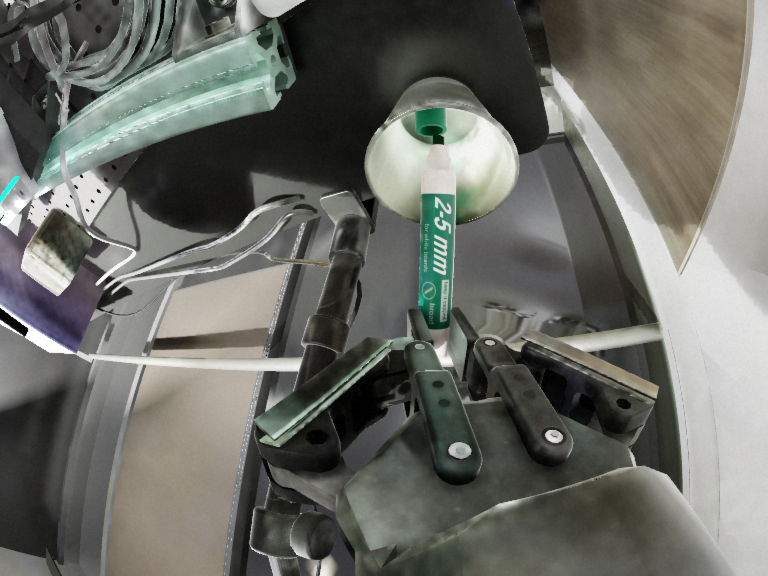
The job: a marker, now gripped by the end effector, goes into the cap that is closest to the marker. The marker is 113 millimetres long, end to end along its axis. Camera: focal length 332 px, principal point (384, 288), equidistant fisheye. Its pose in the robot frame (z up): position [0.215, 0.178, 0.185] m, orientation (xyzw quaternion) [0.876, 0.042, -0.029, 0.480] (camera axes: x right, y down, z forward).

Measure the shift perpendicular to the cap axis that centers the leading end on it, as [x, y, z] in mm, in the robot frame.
[-1.3, -8.3, -5.4]
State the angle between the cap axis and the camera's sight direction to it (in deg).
64°
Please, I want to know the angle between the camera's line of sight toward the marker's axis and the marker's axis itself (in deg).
75°
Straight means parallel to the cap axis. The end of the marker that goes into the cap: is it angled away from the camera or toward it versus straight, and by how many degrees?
Toward the camera, 11°
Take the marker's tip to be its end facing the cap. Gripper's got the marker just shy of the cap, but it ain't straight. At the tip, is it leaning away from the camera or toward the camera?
Toward
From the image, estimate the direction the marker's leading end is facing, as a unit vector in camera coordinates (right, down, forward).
[0.01, -0.98, -0.21]
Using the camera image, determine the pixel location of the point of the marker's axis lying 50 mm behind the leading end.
(436, 234)
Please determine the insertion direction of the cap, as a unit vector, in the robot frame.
[-0.13, 0.55, -0.82]
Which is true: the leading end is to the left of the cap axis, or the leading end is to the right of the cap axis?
Right
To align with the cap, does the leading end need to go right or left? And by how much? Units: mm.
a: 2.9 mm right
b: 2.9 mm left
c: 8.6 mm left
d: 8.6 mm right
b
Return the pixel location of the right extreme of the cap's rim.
(443, 130)
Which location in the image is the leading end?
(437, 133)
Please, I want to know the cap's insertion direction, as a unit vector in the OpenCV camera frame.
[-0.02, -1.00, -0.02]
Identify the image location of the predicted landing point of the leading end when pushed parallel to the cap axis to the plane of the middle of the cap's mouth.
(436, 122)
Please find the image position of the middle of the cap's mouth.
(431, 130)
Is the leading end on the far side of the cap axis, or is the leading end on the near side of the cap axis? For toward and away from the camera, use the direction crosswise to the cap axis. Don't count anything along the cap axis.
Near side
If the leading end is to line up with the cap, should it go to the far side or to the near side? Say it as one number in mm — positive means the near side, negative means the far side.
-9.5
